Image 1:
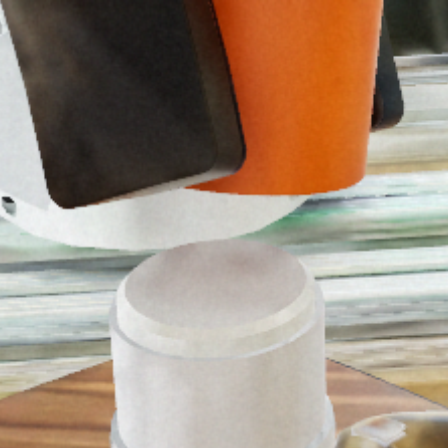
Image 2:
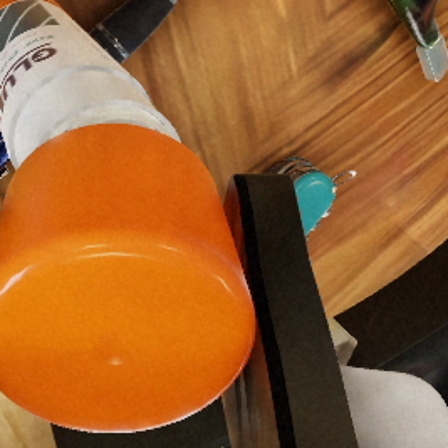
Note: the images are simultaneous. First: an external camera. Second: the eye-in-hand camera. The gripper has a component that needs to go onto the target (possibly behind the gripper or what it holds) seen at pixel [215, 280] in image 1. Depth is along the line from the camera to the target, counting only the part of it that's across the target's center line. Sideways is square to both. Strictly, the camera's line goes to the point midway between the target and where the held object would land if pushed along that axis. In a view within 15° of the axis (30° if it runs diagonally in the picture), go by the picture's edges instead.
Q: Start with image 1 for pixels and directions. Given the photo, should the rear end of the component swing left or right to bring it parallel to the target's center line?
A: Left

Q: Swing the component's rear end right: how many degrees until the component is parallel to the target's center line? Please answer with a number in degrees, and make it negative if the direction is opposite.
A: -7

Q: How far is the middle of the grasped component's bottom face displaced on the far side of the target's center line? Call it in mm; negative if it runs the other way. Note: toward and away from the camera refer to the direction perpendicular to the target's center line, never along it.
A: 2

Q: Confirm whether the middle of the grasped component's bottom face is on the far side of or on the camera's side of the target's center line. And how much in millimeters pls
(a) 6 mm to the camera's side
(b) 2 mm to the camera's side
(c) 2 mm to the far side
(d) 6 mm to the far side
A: c

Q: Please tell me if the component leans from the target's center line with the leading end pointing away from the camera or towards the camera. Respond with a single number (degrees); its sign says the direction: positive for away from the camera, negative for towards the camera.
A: -13

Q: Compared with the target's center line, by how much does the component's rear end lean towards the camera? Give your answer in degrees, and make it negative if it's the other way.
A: -13

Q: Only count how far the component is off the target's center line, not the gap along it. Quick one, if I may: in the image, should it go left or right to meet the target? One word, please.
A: left

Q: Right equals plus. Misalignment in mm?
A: 4 mm

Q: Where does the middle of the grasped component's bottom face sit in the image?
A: (241, 168)

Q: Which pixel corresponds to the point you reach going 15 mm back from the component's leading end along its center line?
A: (251, 32)

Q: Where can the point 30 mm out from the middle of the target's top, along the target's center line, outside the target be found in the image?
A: (200, 30)

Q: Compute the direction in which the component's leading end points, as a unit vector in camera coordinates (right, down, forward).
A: [-0.06, 0.94, 0.33]

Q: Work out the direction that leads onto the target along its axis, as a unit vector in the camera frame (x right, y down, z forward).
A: [0.06, 0.85, 0.53]

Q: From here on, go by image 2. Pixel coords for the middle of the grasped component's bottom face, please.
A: (112, 219)

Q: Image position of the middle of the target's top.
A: (113, 184)

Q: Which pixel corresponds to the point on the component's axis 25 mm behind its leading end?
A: (121, 351)

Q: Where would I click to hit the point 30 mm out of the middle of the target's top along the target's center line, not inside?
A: (193, 302)

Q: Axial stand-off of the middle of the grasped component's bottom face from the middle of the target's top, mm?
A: 13 mm

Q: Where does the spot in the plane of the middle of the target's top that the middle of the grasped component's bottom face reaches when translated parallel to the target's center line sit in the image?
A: (87, 176)

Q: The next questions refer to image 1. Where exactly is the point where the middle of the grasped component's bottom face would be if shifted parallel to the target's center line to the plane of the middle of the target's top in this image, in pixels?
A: (246, 268)
